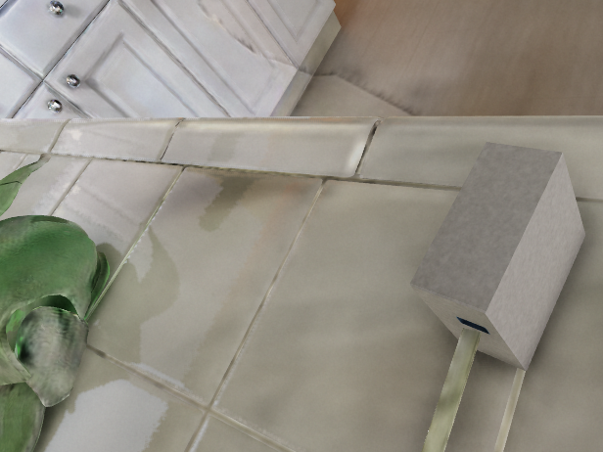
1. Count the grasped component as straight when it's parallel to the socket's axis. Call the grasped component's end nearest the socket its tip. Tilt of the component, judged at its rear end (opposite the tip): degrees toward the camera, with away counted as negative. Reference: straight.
6°
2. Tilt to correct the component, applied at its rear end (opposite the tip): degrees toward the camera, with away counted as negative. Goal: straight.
-6°
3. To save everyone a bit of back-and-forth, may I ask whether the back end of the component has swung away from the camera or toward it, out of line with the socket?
Toward
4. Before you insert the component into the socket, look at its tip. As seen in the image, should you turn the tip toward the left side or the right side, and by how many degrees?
The right side, 7 degrees
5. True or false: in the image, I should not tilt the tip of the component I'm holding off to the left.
True
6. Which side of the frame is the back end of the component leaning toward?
Right
